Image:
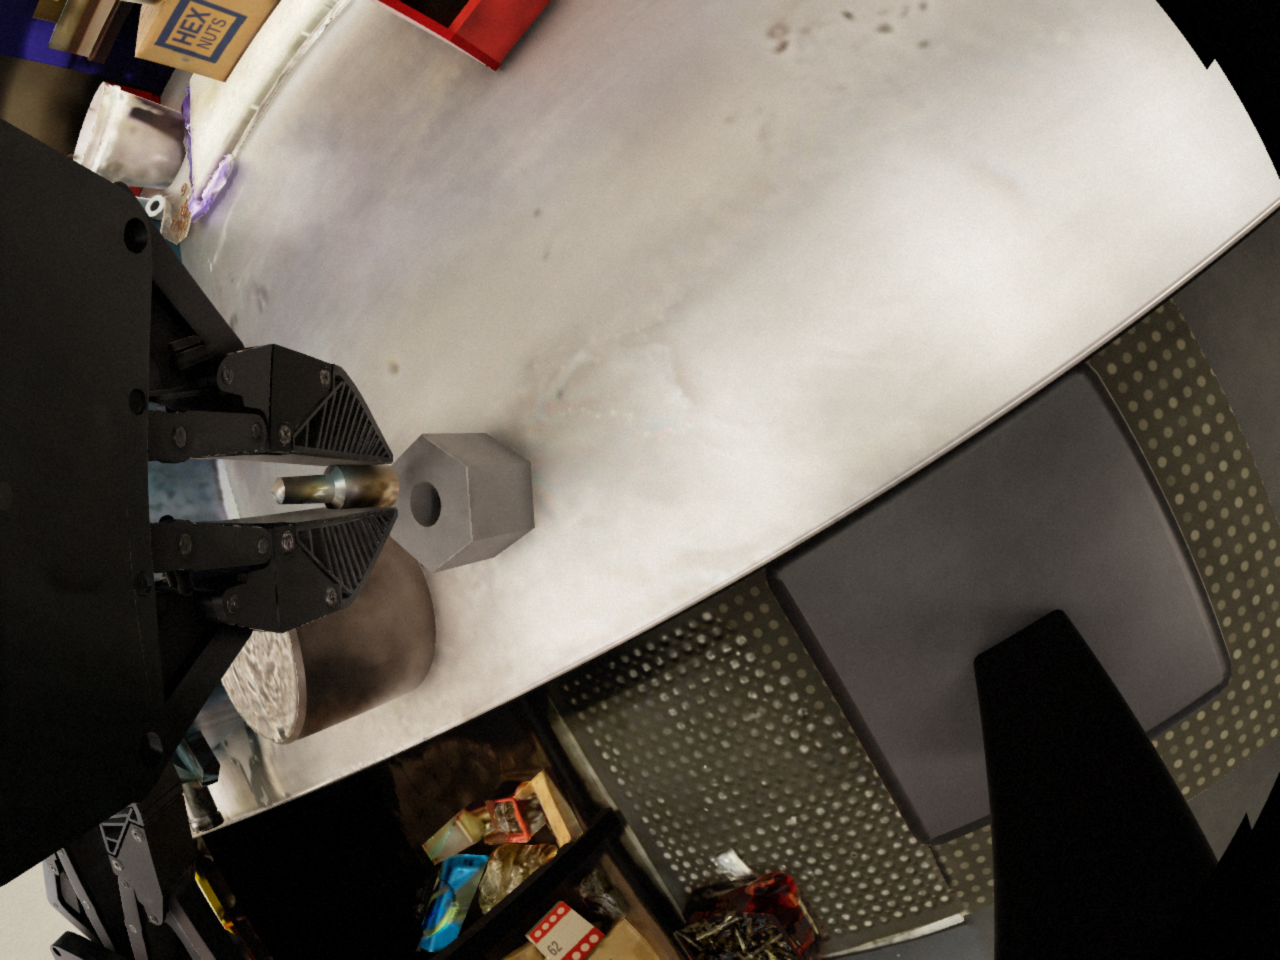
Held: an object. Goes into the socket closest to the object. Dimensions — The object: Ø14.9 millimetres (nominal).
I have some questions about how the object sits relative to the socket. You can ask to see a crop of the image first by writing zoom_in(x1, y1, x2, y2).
zoom_in(190, 350, 460, 620)
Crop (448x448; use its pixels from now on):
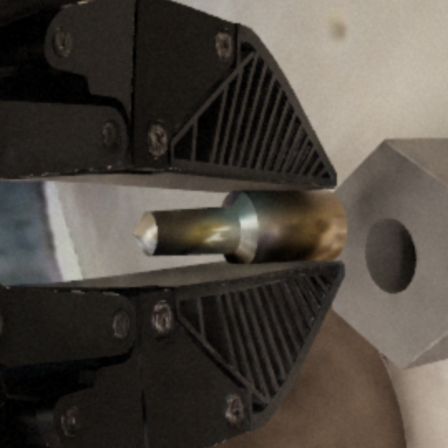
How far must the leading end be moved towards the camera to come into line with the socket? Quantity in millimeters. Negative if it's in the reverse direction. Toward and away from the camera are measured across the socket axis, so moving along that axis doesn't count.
7.5
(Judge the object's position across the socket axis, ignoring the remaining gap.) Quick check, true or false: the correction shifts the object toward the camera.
True
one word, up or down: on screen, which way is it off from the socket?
up
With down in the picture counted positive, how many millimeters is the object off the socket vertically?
-7.6 mm
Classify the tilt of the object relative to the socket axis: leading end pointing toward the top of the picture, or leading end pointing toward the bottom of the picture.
Down
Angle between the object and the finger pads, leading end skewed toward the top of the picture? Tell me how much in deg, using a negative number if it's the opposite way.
1
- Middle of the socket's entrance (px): x=390, y=255
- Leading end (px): x=324, y=225
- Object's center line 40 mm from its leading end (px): x=155, y=233
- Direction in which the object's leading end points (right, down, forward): [0.48, -0.03, 0.88]
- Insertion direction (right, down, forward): [0.45, -0.07, 0.89]
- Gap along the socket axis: 10.7 mm
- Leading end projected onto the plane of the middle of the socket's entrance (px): x=362, y=222
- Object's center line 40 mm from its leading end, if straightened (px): x=158, y=242
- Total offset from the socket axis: 10.7 mm
